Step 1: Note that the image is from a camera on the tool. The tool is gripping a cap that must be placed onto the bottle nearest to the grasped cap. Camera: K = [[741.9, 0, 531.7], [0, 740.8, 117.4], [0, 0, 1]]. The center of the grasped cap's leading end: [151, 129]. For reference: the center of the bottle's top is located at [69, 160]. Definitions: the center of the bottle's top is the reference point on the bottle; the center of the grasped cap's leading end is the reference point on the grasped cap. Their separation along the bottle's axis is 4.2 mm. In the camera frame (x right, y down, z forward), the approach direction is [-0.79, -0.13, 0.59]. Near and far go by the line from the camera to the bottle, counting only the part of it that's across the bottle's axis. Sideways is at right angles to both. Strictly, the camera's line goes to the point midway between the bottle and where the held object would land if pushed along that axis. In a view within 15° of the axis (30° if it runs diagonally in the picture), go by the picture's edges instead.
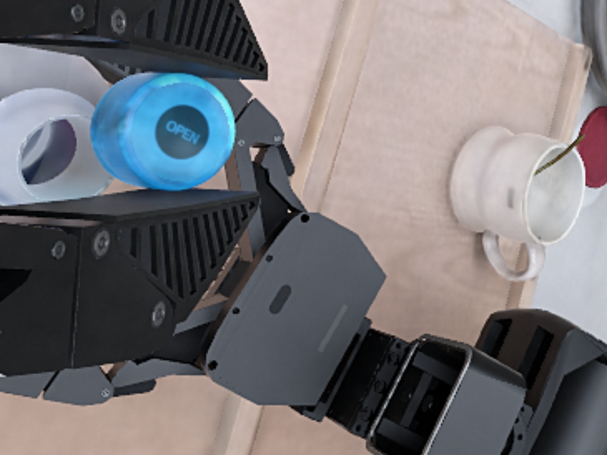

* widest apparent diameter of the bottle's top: 109 px
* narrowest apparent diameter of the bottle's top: 94 px
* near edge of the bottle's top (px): [16, 144]
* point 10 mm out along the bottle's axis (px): [86, 166]
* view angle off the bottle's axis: 23°
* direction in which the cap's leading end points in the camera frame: [-0.79, -0.02, 0.62]
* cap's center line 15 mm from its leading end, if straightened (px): [179, 137]

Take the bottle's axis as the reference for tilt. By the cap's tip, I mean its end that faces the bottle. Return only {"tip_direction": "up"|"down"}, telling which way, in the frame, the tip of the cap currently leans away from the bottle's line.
{"tip_direction": "down"}

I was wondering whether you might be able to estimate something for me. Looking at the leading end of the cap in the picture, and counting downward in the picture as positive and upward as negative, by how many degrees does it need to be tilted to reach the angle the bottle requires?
-5°

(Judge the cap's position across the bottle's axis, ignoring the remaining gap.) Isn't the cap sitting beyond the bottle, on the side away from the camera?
Yes

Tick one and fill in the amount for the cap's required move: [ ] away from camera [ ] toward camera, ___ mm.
Toward camera, 14.1 mm

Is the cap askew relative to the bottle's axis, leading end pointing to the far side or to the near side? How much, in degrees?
far side, 3°

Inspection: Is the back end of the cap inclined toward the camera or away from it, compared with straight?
The back end is inclined 3° toward the camera.
